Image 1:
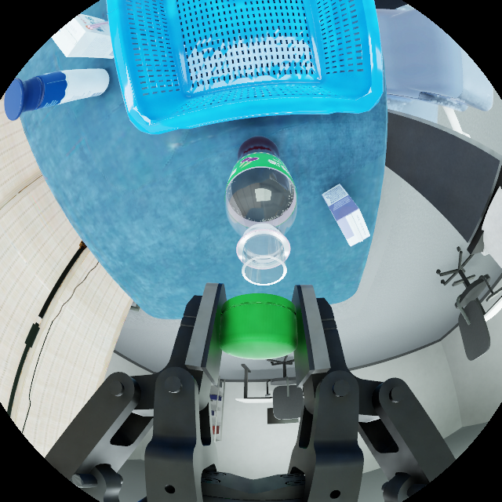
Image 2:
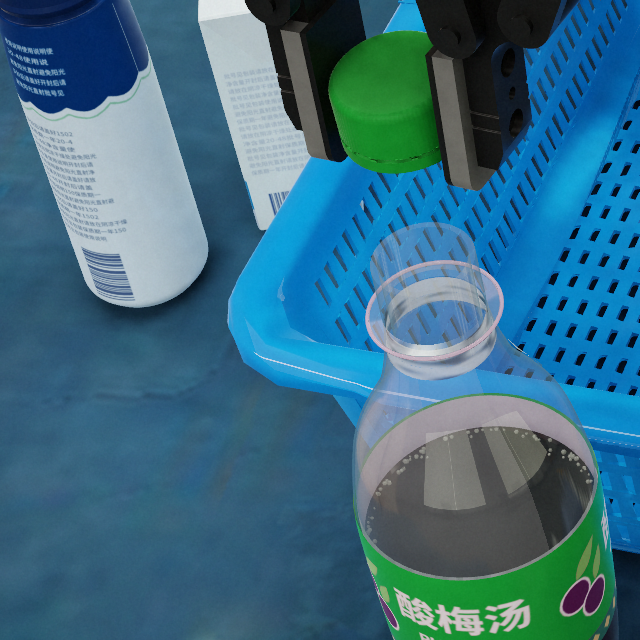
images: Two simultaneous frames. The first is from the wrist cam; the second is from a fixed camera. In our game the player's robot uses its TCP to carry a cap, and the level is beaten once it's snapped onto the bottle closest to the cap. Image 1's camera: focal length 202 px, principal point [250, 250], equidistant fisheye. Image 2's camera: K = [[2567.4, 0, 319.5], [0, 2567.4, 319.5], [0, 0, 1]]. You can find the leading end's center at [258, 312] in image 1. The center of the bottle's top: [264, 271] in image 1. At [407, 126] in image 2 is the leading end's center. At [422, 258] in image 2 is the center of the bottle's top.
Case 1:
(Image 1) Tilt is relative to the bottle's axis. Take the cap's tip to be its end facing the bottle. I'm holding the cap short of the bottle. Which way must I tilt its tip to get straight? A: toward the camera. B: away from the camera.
B
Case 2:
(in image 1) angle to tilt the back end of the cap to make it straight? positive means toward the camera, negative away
+3°
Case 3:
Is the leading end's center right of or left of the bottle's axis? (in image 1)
left
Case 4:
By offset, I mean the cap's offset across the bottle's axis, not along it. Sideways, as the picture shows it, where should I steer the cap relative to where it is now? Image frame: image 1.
Further right
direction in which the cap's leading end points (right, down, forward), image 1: [0.03, -0.72, 0.69]
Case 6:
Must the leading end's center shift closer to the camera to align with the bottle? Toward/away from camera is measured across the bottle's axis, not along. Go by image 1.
no
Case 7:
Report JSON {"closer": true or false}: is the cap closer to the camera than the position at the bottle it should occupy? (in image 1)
{"closer": true}
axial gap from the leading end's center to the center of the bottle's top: 31.3 mm
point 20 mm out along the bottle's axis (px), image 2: [407, 195]
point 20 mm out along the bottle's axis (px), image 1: [265, 302]
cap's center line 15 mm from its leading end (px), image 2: [393, 77]
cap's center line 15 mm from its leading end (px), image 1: [258, 346]
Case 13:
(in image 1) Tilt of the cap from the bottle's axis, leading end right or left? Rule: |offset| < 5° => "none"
none
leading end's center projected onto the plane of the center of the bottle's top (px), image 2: [430, 226]
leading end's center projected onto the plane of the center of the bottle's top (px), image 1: [258, 258]
